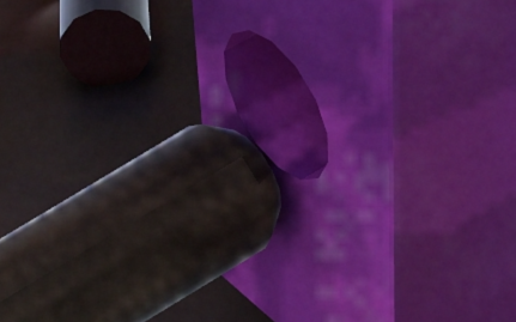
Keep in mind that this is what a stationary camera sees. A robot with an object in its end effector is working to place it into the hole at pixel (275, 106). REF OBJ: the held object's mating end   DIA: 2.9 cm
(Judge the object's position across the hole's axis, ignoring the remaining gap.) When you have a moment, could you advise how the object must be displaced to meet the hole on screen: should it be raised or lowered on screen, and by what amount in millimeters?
Raised, 9.2 mm

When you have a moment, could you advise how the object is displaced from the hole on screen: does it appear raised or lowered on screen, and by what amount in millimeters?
Lowered, 9.2 mm

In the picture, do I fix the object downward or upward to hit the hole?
Fix it upward in the picture.

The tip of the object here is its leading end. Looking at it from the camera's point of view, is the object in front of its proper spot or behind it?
behind

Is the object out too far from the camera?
Yes
